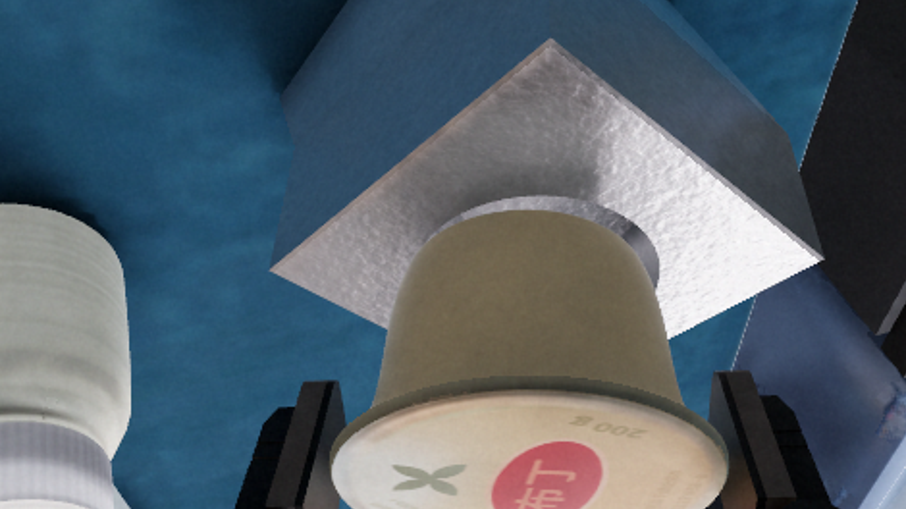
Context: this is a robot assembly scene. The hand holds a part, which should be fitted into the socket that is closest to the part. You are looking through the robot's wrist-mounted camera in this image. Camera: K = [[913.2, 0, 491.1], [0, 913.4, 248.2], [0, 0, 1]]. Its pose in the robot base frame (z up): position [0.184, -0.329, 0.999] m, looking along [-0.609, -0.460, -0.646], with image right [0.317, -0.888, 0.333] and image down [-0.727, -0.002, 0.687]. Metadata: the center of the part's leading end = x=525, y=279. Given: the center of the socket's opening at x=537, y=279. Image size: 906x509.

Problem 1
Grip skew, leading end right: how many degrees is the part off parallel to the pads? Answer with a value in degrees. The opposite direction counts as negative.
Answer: +1
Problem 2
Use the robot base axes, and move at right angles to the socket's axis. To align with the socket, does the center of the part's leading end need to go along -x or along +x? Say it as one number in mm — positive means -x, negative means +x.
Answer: +18.0
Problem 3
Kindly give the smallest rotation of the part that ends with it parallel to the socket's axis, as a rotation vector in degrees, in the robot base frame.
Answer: [0, 2, -1]
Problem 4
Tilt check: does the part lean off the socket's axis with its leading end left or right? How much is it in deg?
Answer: 0°
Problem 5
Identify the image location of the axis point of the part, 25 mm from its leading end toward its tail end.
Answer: x=526, y=374
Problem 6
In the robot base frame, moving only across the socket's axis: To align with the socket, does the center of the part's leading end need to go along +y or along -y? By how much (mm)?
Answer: 10.8 mm -y
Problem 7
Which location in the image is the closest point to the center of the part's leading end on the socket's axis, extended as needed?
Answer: x=538, y=331
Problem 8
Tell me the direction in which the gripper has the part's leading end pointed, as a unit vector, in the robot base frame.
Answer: [0.20, -0.29, -0.93]
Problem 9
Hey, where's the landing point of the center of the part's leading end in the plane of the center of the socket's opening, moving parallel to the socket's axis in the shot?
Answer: x=524, y=226
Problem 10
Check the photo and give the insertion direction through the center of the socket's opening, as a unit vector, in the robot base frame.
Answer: [0.17, -0.30, -0.94]
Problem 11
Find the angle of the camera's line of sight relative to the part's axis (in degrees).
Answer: 54
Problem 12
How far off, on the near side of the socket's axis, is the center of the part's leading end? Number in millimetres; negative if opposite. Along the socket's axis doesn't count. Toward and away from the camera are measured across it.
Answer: +20.8
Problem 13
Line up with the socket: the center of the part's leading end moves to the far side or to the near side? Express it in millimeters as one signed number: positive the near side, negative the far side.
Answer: -20.8
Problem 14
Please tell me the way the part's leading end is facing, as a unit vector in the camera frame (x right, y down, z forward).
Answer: [0.01, -0.79, 0.61]
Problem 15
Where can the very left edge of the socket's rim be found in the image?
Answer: x=415, y=282
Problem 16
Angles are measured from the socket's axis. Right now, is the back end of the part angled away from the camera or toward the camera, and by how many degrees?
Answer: Away from the camera, 2 degrees
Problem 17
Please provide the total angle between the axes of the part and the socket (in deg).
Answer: 2
